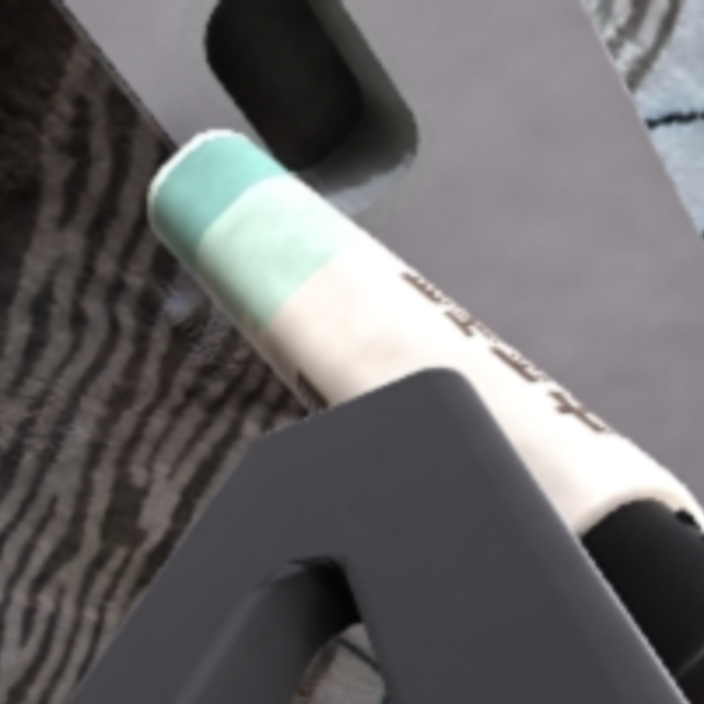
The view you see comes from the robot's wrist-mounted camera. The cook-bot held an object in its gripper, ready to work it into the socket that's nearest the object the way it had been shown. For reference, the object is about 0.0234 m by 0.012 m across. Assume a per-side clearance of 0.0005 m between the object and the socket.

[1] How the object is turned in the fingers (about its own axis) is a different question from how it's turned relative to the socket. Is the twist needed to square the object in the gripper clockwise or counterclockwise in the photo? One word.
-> clockwise

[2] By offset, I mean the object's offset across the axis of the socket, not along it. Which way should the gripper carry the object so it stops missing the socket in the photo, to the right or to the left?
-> It should carry it to the right.

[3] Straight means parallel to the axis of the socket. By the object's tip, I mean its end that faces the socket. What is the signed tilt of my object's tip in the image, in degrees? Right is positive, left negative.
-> -3.7°

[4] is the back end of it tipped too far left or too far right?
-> right

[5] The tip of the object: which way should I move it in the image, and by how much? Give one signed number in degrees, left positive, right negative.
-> -3.7°

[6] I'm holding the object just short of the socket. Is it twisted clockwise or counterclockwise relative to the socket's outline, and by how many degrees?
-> Counterclockwise, 2.9 degrees.

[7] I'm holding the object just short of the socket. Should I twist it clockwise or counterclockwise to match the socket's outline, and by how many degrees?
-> Clockwise, 2.9 degrees.

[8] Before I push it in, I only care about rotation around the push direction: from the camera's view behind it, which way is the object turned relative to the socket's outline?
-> Counterclockwise

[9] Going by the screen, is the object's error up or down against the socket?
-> The error is down on the screen.
